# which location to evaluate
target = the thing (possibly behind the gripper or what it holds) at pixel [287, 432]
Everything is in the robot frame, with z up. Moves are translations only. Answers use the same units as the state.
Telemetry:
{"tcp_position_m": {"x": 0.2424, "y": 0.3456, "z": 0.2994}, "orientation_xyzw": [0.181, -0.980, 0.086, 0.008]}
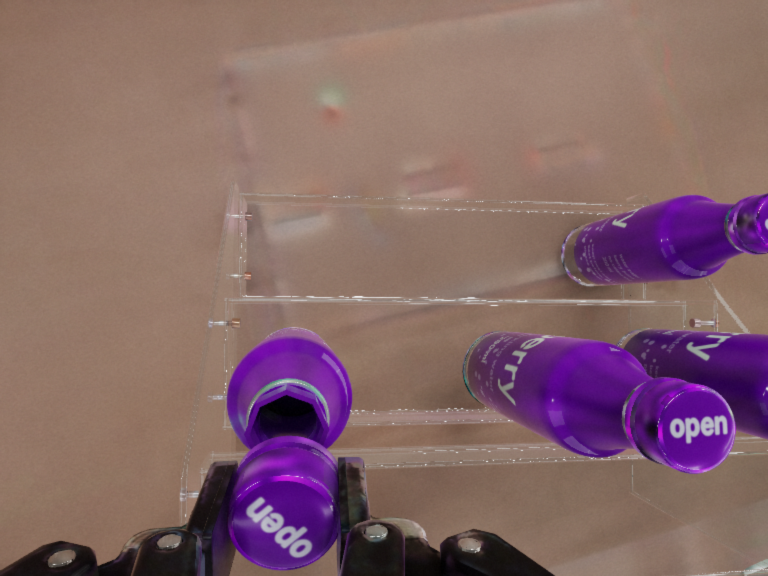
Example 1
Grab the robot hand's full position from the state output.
{"x": 0.2424, "y": 0.3456, "z": 0.2994}
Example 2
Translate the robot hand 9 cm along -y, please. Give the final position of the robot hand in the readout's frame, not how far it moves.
{"x": 0.2424, "y": 0.2556, "z": 0.2994}
